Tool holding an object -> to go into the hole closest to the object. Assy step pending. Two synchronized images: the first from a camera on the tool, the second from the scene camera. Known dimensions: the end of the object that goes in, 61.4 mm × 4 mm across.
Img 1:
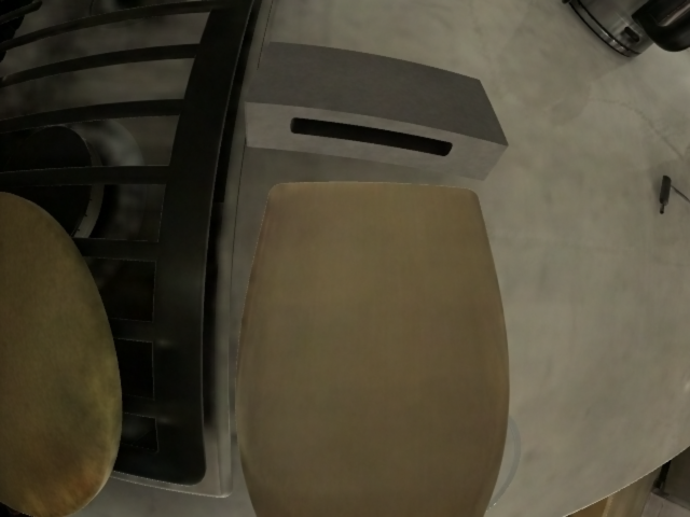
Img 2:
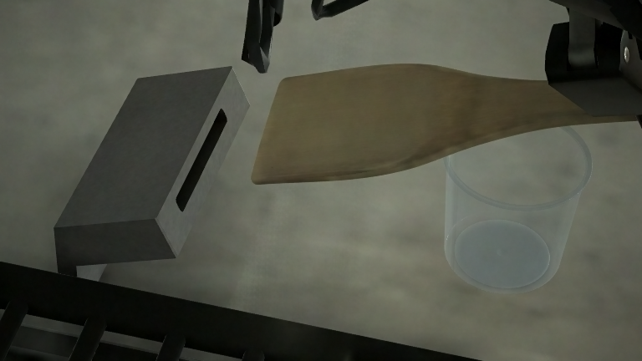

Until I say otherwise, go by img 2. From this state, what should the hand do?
Turn the object 11 degrees clockwise, as seen from its tail end. Shift the object 0.95 cm toward the bottom of the picture and 1.27 cm away from the viewer. Then slide it straight in.
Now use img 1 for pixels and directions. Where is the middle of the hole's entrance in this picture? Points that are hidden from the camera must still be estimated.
(373, 136)
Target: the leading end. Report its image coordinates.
(374, 183)
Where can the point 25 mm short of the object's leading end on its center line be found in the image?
(375, 261)
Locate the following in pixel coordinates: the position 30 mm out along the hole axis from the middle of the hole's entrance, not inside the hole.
(376, 193)
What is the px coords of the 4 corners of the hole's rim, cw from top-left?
(290, 117), (454, 143), (447, 157), (289, 132)
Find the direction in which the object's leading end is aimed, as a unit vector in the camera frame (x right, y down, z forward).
[0.04, -0.88, 0.47]
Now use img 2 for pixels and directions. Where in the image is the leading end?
(264, 130)
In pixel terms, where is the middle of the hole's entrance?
(202, 158)
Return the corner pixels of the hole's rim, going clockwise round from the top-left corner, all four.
(221, 106), (228, 119), (182, 213), (174, 200)
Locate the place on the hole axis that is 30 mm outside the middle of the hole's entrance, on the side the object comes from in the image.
(260, 152)
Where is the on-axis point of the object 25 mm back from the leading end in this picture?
(315, 126)
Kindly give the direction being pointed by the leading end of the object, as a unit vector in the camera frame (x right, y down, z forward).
[-0.90, 0.07, 0.43]
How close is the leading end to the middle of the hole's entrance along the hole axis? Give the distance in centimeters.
3.94 cm
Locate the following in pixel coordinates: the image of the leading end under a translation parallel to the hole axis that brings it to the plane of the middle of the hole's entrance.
(186, 139)
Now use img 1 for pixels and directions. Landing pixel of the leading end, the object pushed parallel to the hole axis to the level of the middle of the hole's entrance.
(371, 103)
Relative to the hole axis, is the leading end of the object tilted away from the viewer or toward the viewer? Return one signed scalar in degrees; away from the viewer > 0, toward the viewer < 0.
-1
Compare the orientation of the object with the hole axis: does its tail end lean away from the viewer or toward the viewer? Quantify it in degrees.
1 degree away
